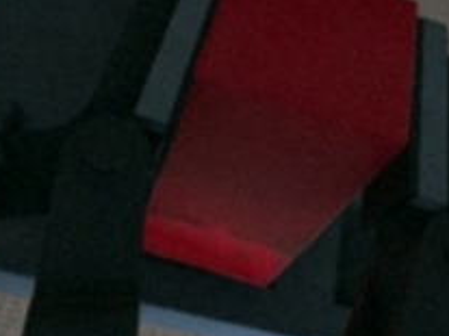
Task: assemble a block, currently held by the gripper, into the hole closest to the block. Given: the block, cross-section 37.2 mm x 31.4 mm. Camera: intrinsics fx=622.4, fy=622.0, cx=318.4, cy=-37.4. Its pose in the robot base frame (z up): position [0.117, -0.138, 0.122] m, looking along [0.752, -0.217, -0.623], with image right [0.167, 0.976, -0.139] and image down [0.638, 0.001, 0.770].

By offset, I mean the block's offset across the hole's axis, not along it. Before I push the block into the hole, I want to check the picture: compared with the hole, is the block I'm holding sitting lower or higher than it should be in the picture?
lower
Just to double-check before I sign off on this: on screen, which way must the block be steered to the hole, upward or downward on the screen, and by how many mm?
Upward, 1.0 mm
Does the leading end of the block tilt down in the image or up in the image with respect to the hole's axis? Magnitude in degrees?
Down, 5°
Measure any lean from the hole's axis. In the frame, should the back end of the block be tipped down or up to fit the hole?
down
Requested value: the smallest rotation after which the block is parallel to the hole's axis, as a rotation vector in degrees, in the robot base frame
[3, 4, -5]
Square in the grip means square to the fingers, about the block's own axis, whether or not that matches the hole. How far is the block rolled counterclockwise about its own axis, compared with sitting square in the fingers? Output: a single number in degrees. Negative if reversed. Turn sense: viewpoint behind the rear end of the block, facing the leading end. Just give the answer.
-2
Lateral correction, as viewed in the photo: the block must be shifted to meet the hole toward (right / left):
Right
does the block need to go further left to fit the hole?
no
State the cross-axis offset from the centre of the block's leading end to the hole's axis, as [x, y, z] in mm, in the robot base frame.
[1.1, 1.7, -1.3]
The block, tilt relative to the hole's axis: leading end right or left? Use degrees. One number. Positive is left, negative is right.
-4
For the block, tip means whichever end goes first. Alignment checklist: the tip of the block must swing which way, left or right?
left
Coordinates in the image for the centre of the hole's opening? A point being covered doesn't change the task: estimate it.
(222, 211)
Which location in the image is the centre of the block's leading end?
(217, 212)
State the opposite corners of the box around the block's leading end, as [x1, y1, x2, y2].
[132, 142, 289, 289]
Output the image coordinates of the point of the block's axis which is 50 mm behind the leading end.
(260, 136)
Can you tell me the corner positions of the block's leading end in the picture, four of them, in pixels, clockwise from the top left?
(172, 142), (289, 179), (266, 289), (132, 250)
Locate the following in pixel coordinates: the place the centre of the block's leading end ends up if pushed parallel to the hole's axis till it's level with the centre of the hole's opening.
(214, 214)
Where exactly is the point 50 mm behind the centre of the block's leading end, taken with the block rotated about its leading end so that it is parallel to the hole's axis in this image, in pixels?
(276, 159)
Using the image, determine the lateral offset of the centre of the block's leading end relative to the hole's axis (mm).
2.4 mm
